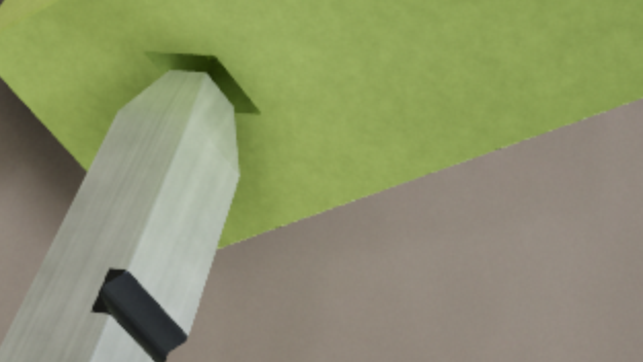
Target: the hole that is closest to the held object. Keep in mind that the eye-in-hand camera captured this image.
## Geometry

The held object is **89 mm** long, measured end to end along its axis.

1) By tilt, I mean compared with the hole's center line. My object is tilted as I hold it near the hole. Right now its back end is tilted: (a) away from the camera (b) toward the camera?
b
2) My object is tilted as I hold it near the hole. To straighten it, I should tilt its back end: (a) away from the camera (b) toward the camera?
a
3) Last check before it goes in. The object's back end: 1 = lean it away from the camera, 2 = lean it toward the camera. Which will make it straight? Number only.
1
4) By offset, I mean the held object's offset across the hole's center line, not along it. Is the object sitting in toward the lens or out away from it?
in
